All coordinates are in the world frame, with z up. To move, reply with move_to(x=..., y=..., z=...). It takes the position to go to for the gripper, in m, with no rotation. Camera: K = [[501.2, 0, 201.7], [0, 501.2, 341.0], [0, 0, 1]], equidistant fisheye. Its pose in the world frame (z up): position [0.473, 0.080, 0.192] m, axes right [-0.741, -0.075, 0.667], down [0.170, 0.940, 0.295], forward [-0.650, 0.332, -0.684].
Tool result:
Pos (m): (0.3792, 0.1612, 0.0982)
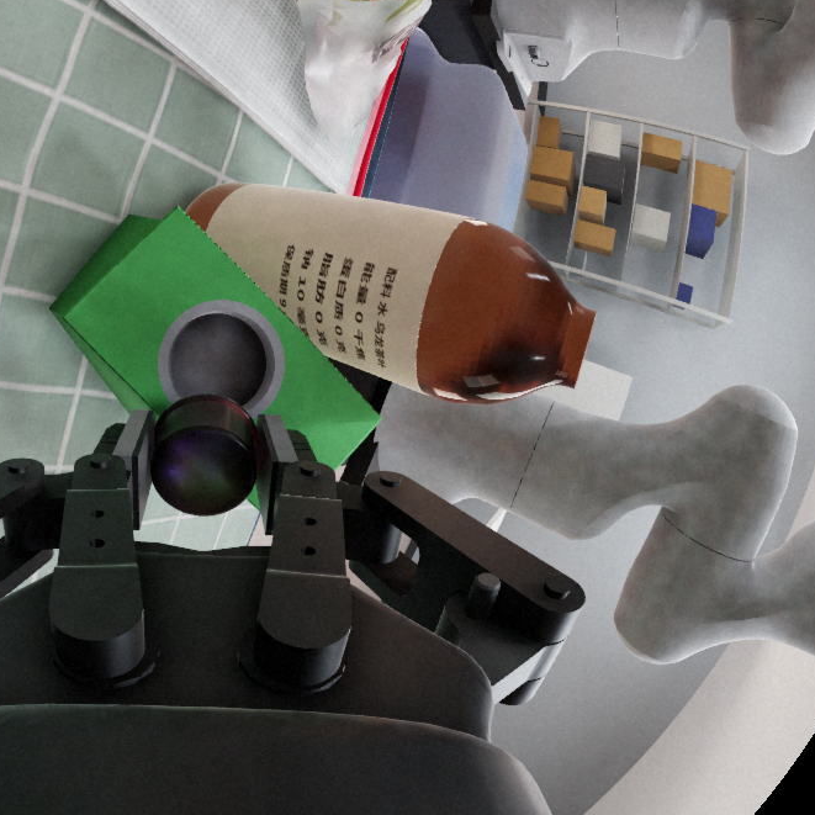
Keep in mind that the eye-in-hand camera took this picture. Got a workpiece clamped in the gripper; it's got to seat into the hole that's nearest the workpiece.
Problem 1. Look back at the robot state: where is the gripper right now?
(0.3792, 0.1612, 0.0982)
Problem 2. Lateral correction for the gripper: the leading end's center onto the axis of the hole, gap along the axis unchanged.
move_to(x=0.3697, y=0.1382, z=0.0944)
